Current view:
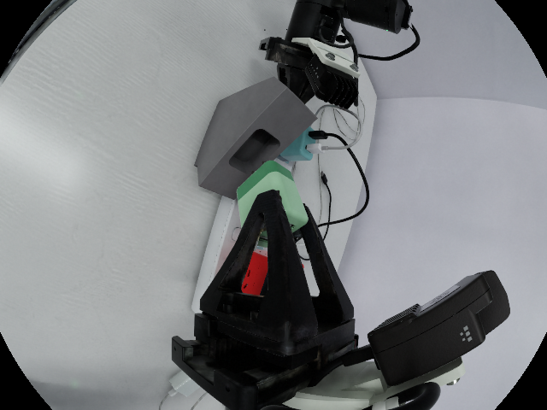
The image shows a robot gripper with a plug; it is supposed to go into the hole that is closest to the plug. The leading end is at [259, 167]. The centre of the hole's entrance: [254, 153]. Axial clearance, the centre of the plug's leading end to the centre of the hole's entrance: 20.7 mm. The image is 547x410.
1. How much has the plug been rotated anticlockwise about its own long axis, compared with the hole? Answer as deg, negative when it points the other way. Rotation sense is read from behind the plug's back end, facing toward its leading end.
1
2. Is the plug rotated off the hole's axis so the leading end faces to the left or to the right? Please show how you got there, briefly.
Leading end at [259, 167]
20 mm back along its center line: [264, 185]
If it were straight, that would be at [266, 184]
The difference has a component of 2.7 px to the left
At about 1.34 px/mm, that's 2.7 / 1.34 = 2.0 mm
Its back end leans asin(2.0 / 20) = 6° that way, so its leading end points to the right
Final answer: Right
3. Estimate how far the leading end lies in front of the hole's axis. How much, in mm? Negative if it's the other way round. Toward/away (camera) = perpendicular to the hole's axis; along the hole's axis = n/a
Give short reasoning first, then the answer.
Leading end at [259, 167], hole at [254, 153]
Gap along the axis ≈ 20.7 mm
Pushed straight in, it lands at [253, 153]
Its miss has a component of 0.2 px toward the viewer
Scale that way ≈ 0.89 px/mm
Offset = 0.2 / 0.89 = 0.2 mm
Final answer: 0.2
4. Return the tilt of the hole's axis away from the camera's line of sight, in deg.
38
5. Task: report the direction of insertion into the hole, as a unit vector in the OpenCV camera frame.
[-0.30, -0.74, 0.60]
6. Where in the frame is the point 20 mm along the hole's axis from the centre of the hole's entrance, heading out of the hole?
[260, 166]
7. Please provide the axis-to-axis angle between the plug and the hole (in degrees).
6
